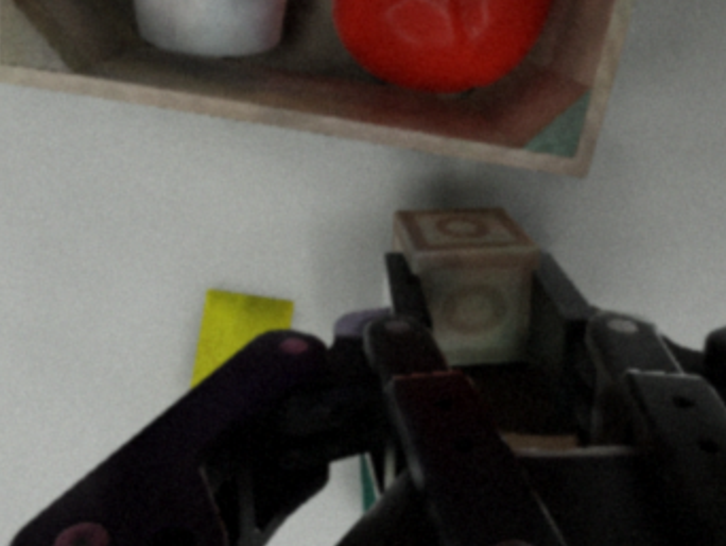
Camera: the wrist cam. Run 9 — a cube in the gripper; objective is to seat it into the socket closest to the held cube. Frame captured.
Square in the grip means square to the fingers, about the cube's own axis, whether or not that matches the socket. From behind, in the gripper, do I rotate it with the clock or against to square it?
with

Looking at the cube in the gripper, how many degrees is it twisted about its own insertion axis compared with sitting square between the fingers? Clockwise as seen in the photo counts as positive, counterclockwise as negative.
-5°

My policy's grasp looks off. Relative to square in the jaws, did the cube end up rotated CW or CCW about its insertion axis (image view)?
CCW

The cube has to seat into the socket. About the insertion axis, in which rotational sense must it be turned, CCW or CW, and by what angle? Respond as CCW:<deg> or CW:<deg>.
CW:5

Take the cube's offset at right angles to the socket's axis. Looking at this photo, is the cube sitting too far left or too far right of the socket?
It's sitting too far left.

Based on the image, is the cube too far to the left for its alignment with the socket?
Yes
